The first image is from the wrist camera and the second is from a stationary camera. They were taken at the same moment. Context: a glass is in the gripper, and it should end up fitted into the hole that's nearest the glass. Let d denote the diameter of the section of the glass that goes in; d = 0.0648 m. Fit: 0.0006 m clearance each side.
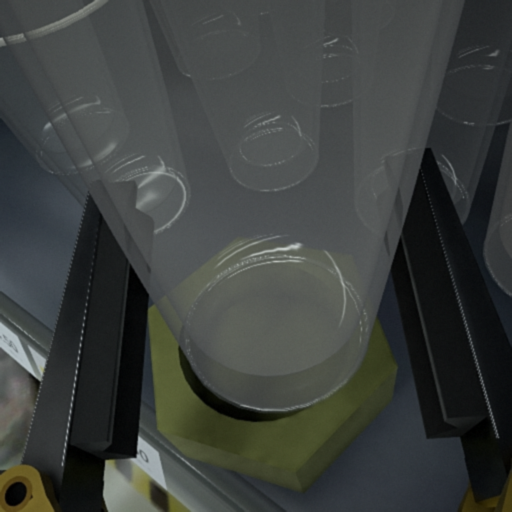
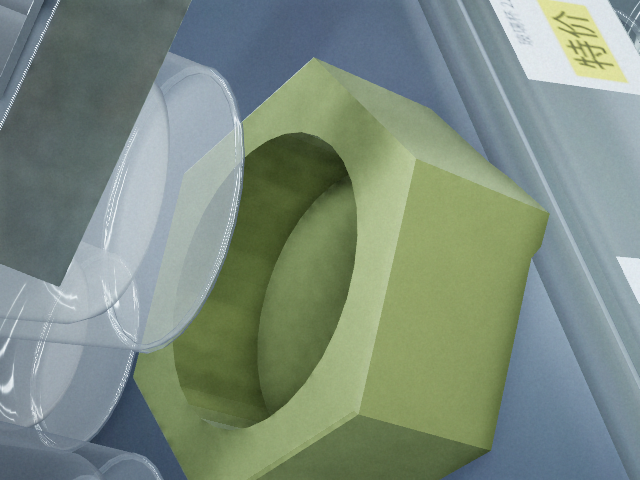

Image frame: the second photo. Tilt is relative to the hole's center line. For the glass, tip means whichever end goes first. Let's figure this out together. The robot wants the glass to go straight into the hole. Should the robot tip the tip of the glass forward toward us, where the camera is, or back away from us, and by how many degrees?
Back away from us, 4 degrees.

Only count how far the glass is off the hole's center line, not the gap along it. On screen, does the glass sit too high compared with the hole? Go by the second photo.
Yes

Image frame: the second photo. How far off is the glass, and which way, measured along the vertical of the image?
8.2 mm toward the top

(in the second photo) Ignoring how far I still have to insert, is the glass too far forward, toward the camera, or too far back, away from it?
It's too far back.

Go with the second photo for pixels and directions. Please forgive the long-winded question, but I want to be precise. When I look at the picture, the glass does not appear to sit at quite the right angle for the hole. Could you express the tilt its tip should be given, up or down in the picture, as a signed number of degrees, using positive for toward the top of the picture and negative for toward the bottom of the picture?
-5°

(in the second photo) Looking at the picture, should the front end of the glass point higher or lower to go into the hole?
lower

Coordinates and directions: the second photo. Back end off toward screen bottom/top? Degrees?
Toward screen bottom, 5°
